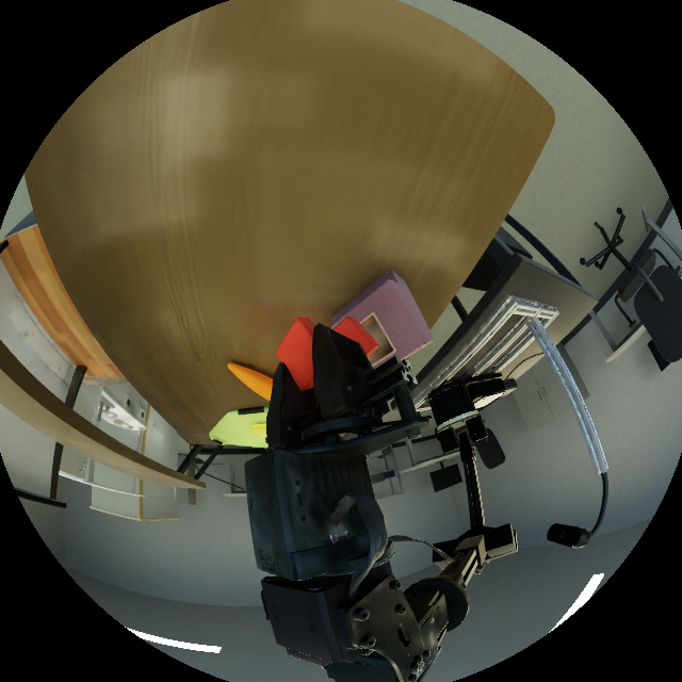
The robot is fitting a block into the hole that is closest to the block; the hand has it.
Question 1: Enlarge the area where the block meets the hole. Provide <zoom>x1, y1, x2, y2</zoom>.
<zoom>270, 280, 440, 450</zoom>
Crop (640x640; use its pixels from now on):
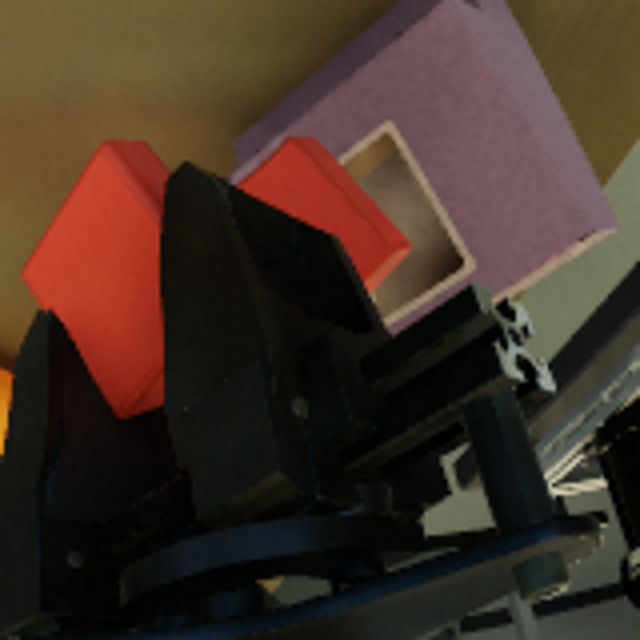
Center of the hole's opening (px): (368, 238)
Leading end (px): (318, 241)
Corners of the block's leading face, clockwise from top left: (315, 132), (416, 245), (321, 348), (232, 237)
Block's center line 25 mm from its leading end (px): (242, 257)
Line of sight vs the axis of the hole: 29°
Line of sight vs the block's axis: 33°
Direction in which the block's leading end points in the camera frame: [0.57, -0.10, 0.81]
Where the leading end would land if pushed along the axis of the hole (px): (382, 234)
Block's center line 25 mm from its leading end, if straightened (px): (242, 249)

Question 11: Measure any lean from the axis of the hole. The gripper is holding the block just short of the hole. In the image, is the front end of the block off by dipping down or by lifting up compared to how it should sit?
up

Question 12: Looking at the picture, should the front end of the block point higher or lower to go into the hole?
lower

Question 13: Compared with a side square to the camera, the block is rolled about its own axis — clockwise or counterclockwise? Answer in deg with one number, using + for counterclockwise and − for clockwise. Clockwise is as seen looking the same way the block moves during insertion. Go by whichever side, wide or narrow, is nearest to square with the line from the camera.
33

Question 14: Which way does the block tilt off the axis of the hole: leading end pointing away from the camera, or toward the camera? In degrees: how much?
0°

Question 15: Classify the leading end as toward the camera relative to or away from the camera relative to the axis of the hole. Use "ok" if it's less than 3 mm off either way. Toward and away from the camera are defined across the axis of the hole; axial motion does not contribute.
Toward

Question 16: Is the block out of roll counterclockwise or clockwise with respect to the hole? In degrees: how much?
12° counterclockwise
